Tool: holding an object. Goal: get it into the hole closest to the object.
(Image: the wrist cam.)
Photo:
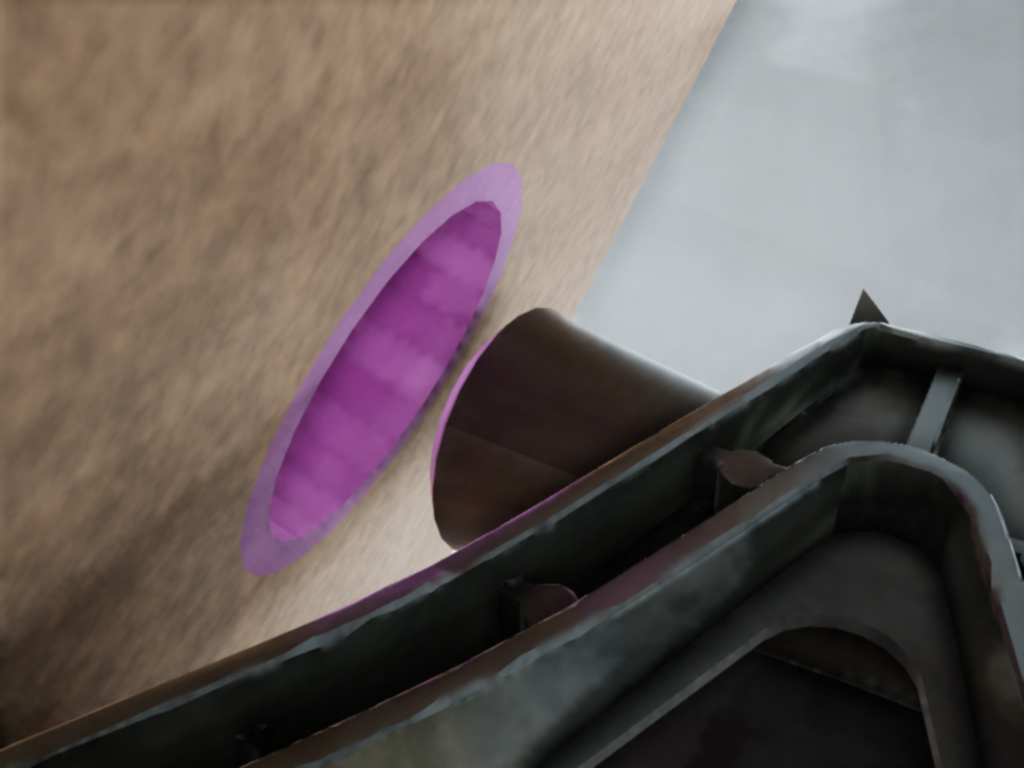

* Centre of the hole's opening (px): (392, 373)
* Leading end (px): (485, 421)
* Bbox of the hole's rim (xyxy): [269, 201, 501, 541]
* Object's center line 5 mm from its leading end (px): (543, 445)
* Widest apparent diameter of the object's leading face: 239 px
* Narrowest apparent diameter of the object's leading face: 108 px
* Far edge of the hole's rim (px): (428, 395)
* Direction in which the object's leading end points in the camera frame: [-0.84, -0.32, 0.44]
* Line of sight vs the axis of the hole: 76°
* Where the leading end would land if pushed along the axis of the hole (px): (441, 393)
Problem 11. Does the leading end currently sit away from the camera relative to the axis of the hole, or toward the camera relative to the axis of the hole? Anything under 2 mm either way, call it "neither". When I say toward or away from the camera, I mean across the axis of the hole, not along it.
Away
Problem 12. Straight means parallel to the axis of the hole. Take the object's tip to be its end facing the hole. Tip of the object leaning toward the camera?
No
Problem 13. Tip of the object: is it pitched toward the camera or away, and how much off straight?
Away, 18°
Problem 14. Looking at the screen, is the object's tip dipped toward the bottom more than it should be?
Yes
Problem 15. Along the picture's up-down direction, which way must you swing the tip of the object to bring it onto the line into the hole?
Upward
